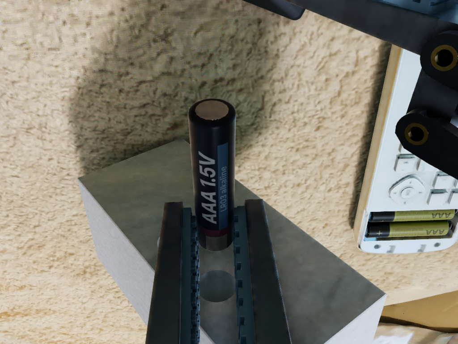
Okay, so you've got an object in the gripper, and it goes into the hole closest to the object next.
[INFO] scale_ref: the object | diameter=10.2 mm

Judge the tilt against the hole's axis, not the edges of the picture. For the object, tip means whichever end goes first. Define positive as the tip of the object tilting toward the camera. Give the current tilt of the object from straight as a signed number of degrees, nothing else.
-7
